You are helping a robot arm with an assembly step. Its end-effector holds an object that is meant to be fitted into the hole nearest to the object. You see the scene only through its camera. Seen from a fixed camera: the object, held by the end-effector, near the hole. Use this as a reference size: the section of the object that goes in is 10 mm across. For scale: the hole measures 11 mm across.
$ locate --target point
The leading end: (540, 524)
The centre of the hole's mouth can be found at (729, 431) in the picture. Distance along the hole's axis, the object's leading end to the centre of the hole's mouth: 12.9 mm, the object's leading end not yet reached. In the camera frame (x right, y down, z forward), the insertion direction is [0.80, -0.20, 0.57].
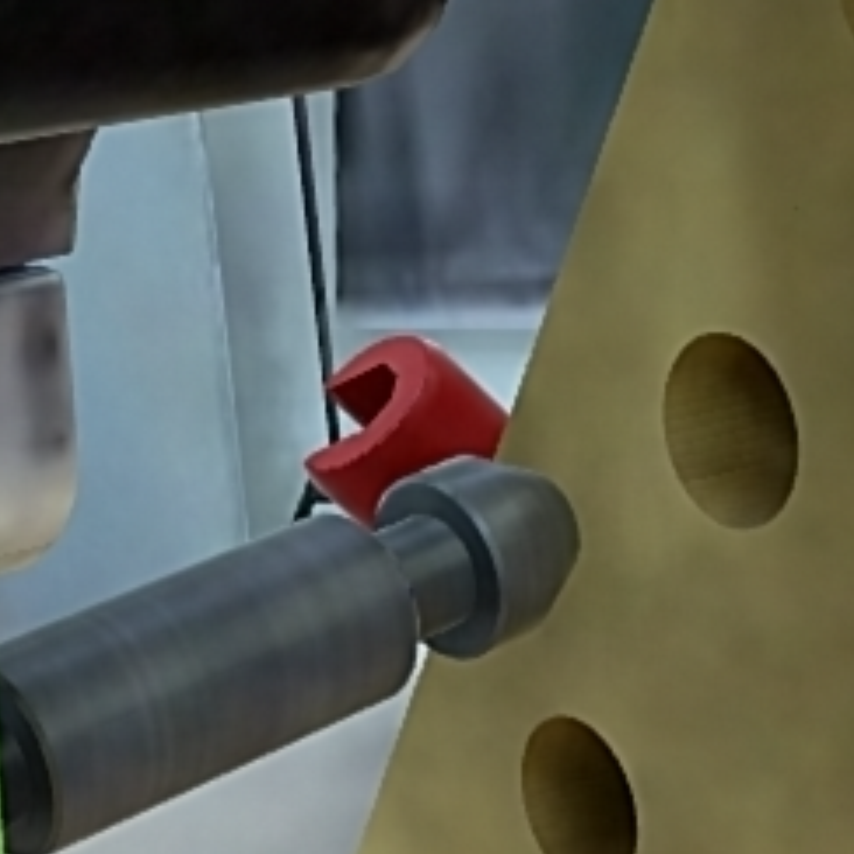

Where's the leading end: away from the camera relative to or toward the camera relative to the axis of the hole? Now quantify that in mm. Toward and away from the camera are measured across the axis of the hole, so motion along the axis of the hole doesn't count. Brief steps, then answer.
Leading end at (540, 524), hole at (729, 431)
Gap along the axis ≈ 12.9 mm
Pushed straight in, it lands at (721, 479)
Its miss has a component of 18.4 px away from the camera
Scale that way ≈ 11.79 px/mm
Offset = 18.4 / 11.79 = 1.6 mm
Final answer: away, 1.6 mm

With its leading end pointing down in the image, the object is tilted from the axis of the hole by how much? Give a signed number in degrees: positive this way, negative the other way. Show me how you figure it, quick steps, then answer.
Leading end at (540, 524)
30 mm back along its center line: (96, 717)
If it were straight, that would be at (49, 646)
The difference has a component of 78.7 px down in the image
At about 21.15 px/mm, that's 78.7 / 21.15 = 3.7 mm
Its back end leans asin(3.7 / 30) = 7° that way, so its leading end points up in the image
Final answer: -7

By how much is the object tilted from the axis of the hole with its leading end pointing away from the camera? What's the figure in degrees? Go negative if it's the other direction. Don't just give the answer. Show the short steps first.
If it were straight, the object would be seen about 53° from end-on
It's seen about 49° from end-on
Its back end leans 53 - 49 = 4° toward the camera, so its leading end points away from the camera
Final answer: 4

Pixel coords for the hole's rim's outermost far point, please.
(667, 447)

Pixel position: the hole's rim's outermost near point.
(794, 414)

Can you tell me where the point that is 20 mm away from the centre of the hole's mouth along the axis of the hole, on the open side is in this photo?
(439, 500)

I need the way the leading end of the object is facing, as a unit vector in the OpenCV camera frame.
[0.72, -0.30, 0.63]
